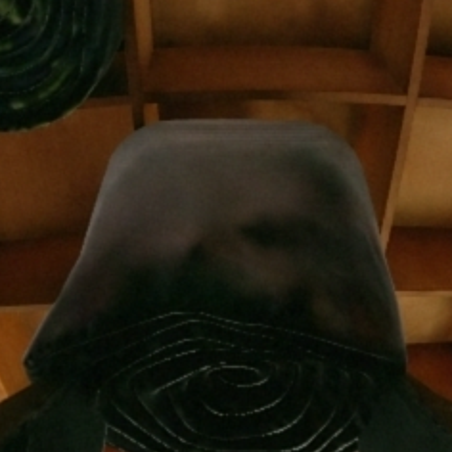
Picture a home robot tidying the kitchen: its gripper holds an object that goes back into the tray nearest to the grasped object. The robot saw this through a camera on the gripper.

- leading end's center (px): [233, 224]
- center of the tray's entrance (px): [272, 209]
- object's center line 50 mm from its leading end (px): [230, 352]
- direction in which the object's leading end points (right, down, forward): [0.01, -0.80, 0.59]
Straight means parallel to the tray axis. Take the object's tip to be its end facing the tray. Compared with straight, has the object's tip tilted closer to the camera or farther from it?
Closer to the camera.
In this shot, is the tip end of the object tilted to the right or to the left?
It's tilted to the right.
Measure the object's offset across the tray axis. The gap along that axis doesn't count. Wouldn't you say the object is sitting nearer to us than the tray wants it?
Yes
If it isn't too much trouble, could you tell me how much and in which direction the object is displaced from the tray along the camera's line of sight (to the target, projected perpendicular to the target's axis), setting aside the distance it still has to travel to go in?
3.0 mm toward the camera
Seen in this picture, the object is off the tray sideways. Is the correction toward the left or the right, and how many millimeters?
Toward the right, 13.8 mm
